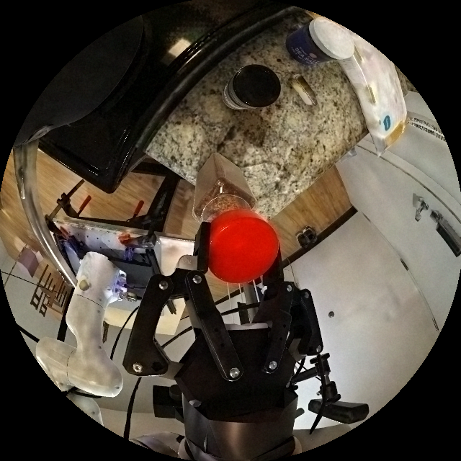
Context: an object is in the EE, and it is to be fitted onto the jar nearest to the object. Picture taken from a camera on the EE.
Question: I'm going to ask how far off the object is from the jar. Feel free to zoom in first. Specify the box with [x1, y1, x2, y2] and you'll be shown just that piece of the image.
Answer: [150, 170, 280, 300]
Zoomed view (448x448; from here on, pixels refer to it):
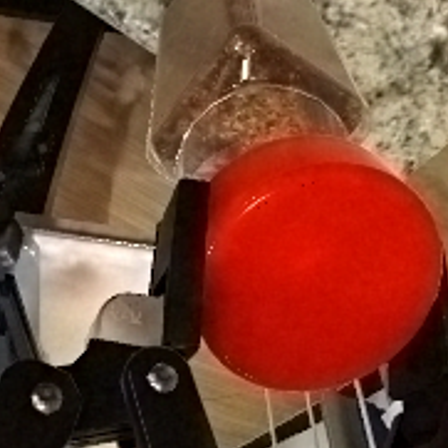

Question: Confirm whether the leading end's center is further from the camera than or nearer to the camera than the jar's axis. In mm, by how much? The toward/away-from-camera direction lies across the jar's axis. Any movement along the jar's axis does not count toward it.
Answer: nearer, 3.6 mm

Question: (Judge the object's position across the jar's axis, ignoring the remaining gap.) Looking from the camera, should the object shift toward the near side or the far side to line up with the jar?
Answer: Far side

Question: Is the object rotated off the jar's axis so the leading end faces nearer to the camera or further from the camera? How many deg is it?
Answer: further, 18°

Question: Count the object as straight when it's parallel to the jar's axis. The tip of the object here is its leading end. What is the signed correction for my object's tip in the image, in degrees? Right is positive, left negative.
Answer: 9°

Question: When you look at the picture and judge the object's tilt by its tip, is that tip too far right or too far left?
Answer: The tip is too far left.
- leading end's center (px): (300, 247)
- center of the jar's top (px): (274, 211)
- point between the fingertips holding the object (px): (307, 215)
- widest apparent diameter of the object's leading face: 233 px
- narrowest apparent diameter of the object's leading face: 202 px
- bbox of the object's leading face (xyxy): [182, 133, 407, 344]
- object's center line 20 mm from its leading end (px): (325, 288)
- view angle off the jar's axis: 43°
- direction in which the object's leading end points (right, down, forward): [-0.22, -0.37, 0.90]
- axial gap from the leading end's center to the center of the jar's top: 18.6 mm
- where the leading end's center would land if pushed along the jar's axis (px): (289, 197)
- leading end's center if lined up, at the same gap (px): (283, 261)
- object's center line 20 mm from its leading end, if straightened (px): (315, 313)
